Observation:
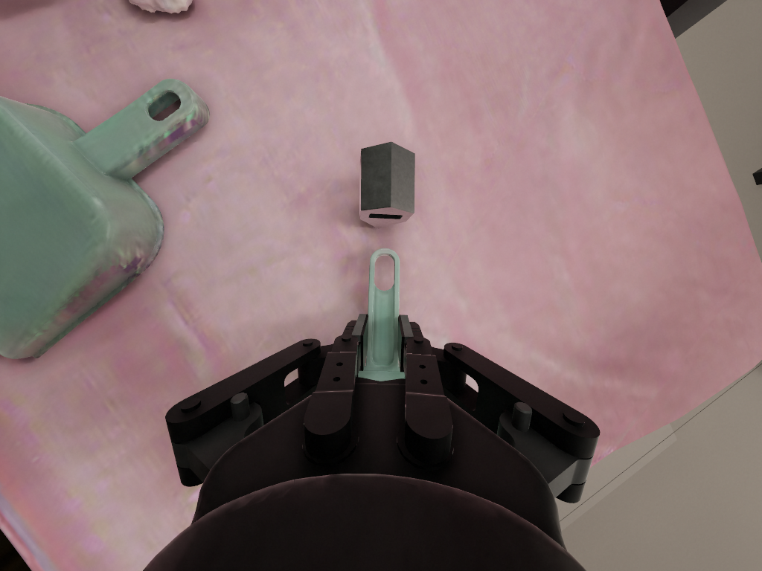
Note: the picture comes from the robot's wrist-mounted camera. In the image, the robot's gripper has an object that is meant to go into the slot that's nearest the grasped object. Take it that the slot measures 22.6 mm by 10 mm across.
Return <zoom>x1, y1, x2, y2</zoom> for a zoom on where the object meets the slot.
<zoom>330, 180, 490, 340</zoom>
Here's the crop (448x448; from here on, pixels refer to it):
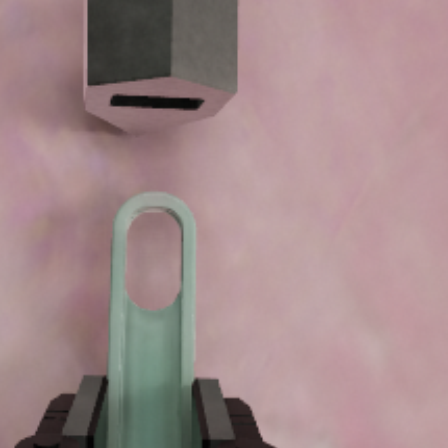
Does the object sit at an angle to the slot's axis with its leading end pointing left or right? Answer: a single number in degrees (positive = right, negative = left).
1
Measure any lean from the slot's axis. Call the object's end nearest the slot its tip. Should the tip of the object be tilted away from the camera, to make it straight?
No
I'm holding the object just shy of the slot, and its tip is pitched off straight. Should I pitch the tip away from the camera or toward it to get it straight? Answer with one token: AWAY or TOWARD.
TOWARD
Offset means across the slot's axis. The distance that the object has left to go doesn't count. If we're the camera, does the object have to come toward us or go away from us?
toward us
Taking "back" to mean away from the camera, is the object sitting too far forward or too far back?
too far back
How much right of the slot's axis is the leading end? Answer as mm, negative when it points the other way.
-0.2
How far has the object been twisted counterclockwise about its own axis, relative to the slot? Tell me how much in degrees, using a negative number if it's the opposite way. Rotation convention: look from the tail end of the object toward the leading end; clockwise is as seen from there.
9
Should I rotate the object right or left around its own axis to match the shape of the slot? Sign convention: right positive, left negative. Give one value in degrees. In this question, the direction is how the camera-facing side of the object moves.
9
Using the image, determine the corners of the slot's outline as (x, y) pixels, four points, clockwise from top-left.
(112, 94), (206, 99), (196, 110), (108, 105)
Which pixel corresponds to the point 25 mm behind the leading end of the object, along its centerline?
(152, 293)
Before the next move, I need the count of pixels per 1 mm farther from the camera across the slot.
1.2
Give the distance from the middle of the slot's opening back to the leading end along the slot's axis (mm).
21.8
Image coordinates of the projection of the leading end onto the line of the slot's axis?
(155, 191)
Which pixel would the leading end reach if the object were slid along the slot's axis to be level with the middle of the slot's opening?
(155, 106)
